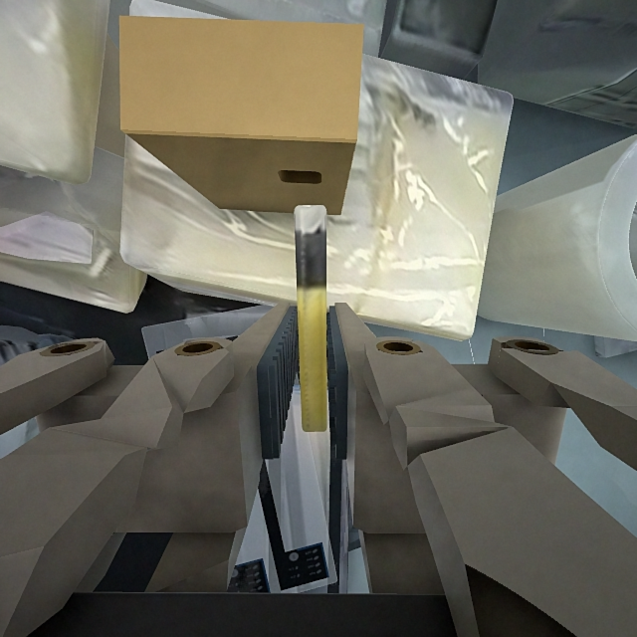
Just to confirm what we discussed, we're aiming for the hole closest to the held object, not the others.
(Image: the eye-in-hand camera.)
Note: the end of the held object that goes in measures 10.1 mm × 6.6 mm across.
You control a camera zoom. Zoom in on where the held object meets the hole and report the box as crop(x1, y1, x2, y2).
crop(180, 120, 380, 320)
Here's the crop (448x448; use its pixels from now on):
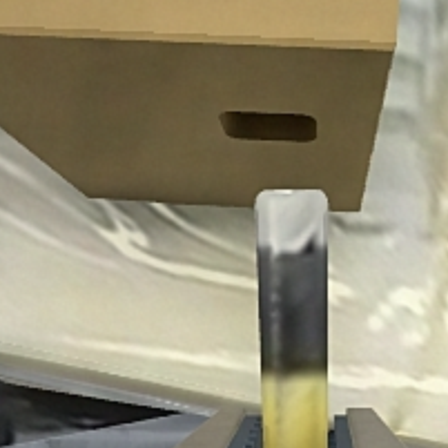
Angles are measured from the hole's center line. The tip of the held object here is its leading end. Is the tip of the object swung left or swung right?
It's swung left.
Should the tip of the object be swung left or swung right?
It should be swung right.
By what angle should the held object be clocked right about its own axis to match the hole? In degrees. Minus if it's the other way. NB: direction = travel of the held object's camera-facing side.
-1
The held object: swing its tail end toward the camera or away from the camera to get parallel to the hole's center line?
toward
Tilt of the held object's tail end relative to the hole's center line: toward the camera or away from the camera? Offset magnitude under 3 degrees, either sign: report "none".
away
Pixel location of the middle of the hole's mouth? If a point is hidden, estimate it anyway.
[269, 127]
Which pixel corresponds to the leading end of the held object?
[291, 190]
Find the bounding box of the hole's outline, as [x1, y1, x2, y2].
[216, 110, 317, 142]
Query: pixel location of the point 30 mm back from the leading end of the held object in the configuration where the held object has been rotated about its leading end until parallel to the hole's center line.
[281, 407]
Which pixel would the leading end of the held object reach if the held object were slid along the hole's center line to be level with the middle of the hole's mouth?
[294, 126]
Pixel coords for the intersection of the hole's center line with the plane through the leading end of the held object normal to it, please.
[266, 190]
